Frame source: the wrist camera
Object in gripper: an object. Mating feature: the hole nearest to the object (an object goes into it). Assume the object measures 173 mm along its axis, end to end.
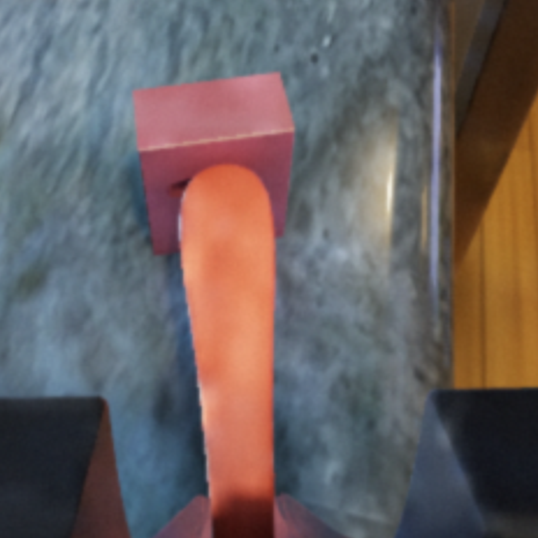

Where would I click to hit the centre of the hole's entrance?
[211, 183]

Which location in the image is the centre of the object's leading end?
[224, 167]

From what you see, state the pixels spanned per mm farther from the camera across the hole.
2.1

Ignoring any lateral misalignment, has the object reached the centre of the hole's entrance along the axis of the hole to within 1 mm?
yes

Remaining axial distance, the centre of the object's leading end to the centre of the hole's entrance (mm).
0.4 mm

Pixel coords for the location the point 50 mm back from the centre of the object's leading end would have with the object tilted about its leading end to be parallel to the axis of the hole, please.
[263, 376]

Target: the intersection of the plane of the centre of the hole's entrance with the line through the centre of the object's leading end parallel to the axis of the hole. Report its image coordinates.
[224, 166]

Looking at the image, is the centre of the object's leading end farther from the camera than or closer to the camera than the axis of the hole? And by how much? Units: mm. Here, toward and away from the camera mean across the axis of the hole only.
closer, 6.3 mm

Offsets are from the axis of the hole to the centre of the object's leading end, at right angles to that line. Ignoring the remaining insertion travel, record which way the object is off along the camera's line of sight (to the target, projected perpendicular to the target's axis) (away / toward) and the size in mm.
Toward, 6.3 mm

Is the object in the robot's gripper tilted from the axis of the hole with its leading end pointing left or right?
right

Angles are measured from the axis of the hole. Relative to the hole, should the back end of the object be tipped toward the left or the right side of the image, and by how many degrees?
Toward the right side, 6 degrees

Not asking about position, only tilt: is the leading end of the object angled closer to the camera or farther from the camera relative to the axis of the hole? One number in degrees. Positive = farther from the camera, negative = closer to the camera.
-6

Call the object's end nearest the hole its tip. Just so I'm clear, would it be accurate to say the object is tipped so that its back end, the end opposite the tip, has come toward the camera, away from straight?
No
